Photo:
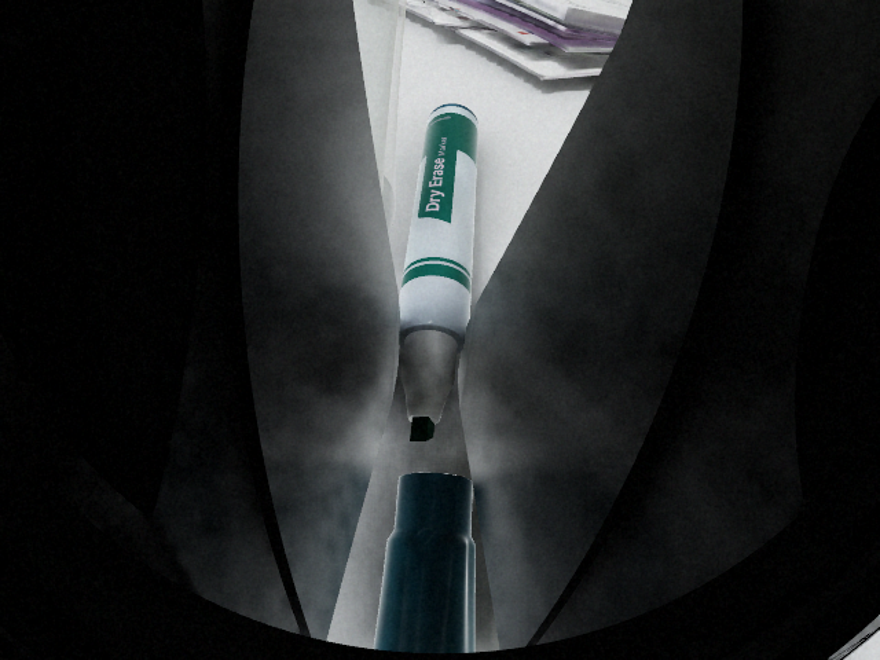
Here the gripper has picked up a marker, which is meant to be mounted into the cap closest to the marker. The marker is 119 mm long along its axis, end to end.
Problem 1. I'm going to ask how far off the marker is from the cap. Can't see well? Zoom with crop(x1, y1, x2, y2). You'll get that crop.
crop(280, 280, 510, 510)
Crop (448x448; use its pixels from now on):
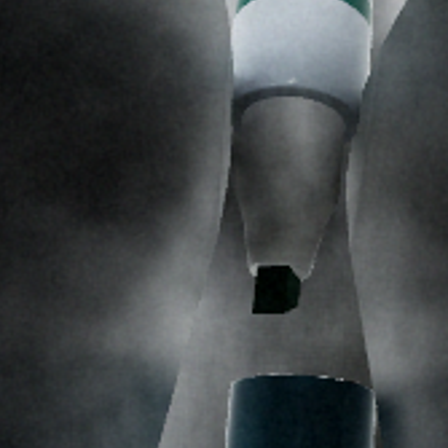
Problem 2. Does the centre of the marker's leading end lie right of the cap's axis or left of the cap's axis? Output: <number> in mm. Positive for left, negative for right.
3
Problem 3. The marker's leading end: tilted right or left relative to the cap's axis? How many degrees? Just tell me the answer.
left, 1°
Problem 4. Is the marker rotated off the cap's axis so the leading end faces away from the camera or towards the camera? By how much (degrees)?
0°
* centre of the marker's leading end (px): x=272, y=318
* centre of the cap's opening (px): x=303, y=389
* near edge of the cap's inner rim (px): x=305, y=376
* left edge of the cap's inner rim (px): x=238, y=385
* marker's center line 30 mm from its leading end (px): x=296, y=71
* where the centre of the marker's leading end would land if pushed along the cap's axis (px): x=267, y=387
